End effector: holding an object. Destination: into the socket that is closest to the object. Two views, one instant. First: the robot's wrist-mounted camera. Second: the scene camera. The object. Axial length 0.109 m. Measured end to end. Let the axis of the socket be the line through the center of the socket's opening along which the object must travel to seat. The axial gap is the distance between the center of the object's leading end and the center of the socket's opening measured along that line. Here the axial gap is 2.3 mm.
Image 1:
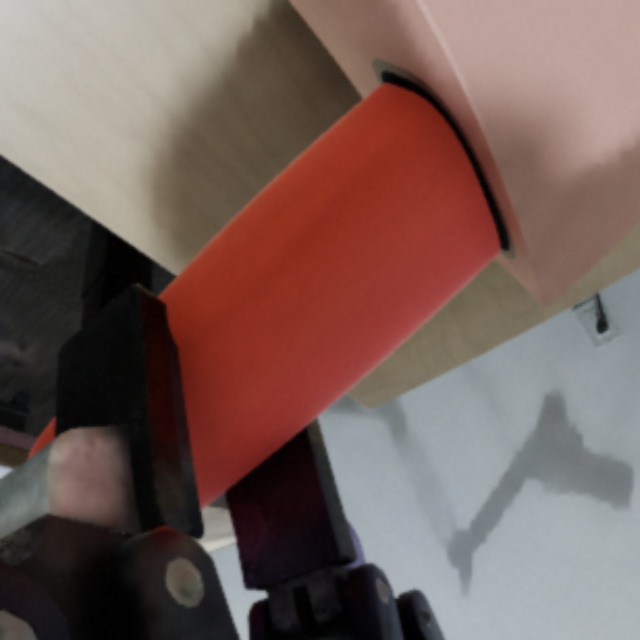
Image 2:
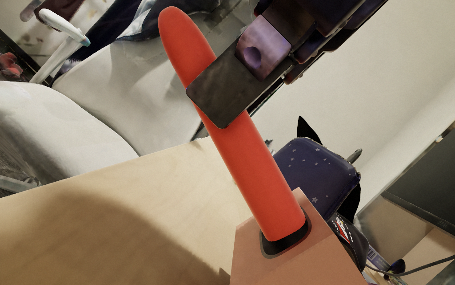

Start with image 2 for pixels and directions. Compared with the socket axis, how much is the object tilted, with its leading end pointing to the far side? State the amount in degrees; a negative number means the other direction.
-1
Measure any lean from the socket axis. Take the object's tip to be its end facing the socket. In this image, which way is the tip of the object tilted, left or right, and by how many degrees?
Left, 5 degrees
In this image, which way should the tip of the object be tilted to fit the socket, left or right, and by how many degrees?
Right, 5 degrees
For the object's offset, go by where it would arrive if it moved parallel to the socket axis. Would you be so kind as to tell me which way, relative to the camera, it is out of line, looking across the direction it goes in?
Away from the camera
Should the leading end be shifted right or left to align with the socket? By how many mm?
left, 1.9 mm
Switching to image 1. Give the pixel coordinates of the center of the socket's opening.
(452, 168)
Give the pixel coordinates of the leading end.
(447, 175)
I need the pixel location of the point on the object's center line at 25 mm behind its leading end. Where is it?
(344, 270)
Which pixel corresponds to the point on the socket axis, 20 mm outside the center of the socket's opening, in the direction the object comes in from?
(370, 238)
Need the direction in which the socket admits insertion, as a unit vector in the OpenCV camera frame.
[0.73, -0.63, -0.27]
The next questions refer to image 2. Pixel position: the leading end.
(283, 220)
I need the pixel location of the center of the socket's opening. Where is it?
(282, 227)
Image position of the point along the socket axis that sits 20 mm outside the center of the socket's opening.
(258, 191)
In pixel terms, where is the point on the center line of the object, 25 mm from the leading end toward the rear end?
(256, 172)
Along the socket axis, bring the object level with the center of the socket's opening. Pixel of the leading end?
(285, 224)
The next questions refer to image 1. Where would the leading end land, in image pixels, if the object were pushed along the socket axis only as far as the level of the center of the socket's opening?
(456, 167)
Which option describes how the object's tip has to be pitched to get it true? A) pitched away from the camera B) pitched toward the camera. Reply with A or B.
B
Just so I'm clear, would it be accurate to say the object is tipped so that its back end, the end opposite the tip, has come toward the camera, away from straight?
Yes
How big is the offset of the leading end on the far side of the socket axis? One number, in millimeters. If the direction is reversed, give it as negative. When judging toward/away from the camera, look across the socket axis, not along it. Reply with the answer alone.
-2.2
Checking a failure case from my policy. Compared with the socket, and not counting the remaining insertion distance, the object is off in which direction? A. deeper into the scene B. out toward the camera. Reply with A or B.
B
